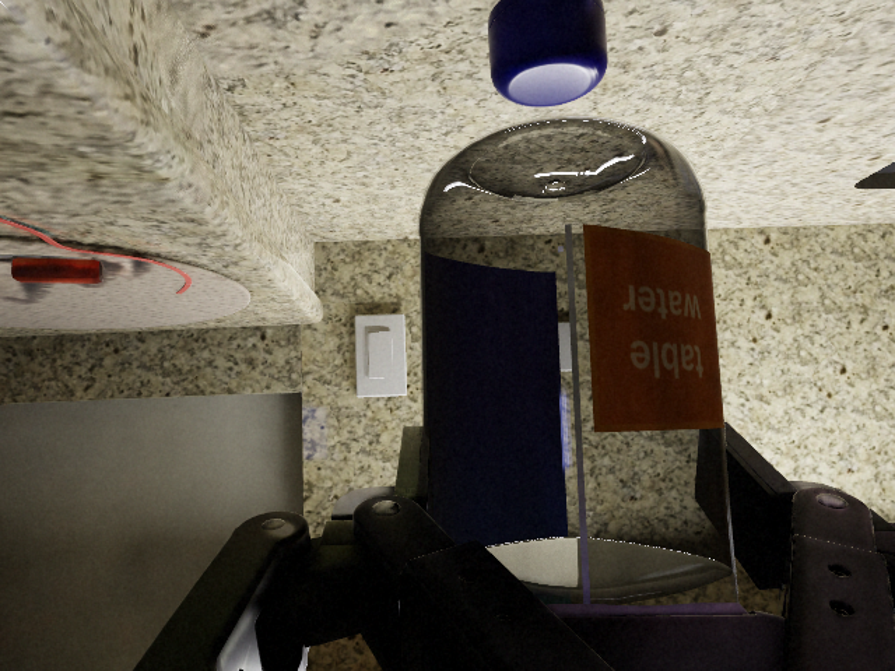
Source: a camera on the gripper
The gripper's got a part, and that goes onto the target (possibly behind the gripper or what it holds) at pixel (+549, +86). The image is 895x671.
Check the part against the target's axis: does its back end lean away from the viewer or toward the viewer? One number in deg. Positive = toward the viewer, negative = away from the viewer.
0
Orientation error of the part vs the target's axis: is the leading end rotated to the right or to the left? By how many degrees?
1 degree right
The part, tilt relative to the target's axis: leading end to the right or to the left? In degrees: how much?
1 degree right
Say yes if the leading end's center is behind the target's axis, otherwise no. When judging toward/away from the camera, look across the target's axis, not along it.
No
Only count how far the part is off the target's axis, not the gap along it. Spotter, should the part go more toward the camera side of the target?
No
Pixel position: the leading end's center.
(554, 162)
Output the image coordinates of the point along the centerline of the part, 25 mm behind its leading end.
(559, 259)
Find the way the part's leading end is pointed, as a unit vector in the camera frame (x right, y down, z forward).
[-0.02, -0.99, 0.14]
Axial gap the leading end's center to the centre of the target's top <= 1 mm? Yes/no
No
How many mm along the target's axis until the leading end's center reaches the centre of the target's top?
23 mm
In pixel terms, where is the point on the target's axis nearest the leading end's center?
(555, 168)
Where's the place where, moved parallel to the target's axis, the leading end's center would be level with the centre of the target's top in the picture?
(549, 78)
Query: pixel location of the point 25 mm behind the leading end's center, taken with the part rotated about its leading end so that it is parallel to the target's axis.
(561, 259)
